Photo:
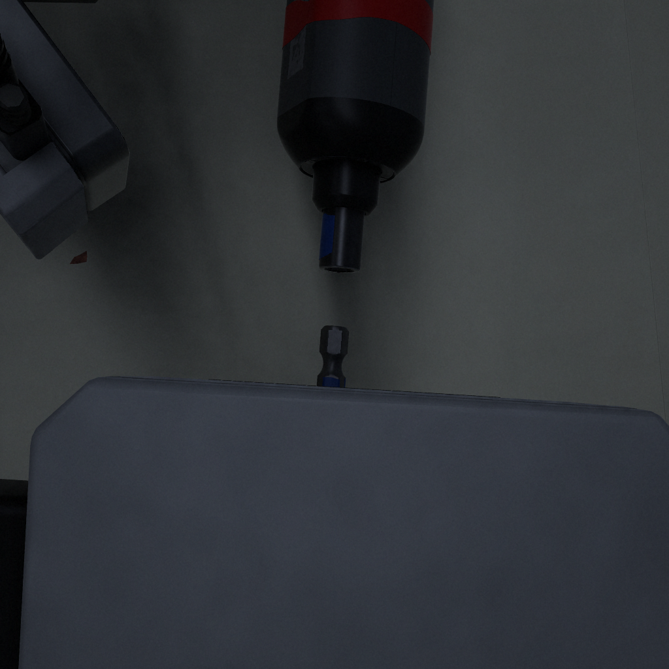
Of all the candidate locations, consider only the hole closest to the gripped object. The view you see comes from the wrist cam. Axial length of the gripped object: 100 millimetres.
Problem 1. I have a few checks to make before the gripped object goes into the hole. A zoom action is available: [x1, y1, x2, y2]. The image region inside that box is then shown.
[270, 230, 420, 380]
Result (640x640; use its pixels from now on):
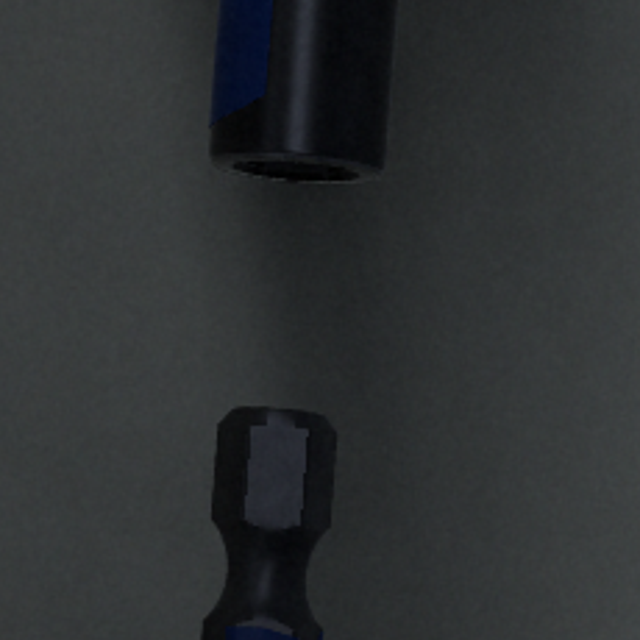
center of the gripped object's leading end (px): [279, 410]
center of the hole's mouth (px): [296, 171]
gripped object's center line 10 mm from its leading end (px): [266, 578]
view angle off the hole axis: 82°
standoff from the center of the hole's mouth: 13.6 mm
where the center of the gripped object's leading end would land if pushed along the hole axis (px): [297, 182]
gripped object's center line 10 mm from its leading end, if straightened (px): [265, 578]
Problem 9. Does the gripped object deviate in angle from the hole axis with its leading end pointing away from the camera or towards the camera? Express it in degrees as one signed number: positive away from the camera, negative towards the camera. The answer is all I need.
-1
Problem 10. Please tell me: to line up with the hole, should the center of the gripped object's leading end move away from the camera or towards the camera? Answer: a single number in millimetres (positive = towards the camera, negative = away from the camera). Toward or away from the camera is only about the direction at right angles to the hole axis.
4.9
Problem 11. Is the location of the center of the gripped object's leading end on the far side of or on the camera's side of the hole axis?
far side
